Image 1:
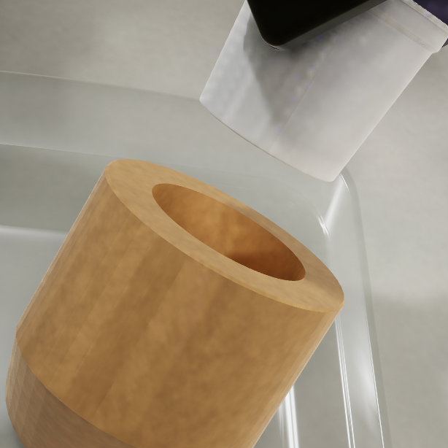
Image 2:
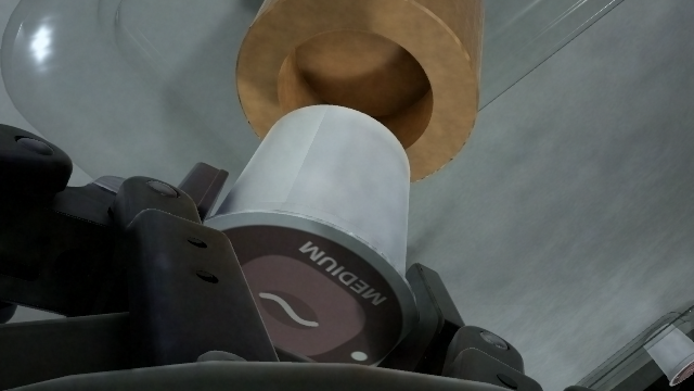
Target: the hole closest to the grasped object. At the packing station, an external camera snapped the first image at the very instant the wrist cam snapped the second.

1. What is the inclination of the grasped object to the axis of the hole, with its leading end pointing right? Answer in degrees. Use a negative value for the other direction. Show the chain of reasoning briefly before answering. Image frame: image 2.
Leading end at (335, 166)
30 mm back along its center line: (306, 256)
If it were straight, that would be at (309, 258)
The difference has a component of 3.6 px left
At about 4.76 px/mm, that's 3.6 / 4.76 = 0.8 mm
Its tail end leans asin(0.8 / 30) = 2° that way, so its leading end points right
Answer: 2
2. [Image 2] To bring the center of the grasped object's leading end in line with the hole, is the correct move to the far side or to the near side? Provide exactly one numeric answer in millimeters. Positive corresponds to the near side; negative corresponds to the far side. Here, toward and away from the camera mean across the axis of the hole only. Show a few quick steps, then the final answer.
Image 2: leading end at (335, 166), hole at (354, 99)
Image 1: leading end at (267, 139), hole at (230, 231)
Let g be the gap along the axis, d the offset away from image 2's camera, and s the offset to the right in image 2
s ≈ 0.2 mm
In image 2 it looks 16.6 mm out along the axis: 0.59 g + 0.81 d = 16.6
In image 1 it looks 22.5 mm out along the axis: 0.97 g + 0.05 d - 0.25 s = 22.5
Solving: g = 23.1 mm, d = 3.7 mm
Answer: 3.7
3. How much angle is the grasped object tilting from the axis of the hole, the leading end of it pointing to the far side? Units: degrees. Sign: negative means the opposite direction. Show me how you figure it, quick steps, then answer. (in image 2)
Leading end at (335, 166)
30 mm back along its center line: (306, 256)
If it were straight, that would be at (309, 258)
The difference has a component of 0.4 px to the near side
At about 3.11 px/mm, that's 0.4 / 3.11 = 0.1 mm
Its tail end leans asin(0.1 / 30) = 0° that way
Answer: 0
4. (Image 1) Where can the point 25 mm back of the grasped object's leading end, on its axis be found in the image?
(323, 47)
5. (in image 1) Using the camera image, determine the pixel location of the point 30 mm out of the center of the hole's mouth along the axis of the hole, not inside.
(295, 123)
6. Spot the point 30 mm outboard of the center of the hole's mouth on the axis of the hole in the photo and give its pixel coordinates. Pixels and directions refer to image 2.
(332, 174)
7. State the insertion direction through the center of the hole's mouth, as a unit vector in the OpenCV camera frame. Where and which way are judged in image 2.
[0.17, -0.67, 0.72]
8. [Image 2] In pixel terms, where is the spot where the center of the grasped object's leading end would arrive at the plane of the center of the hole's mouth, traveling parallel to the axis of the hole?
(351, 110)
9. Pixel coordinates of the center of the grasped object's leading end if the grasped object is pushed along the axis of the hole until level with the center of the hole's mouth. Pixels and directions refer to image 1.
(217, 222)
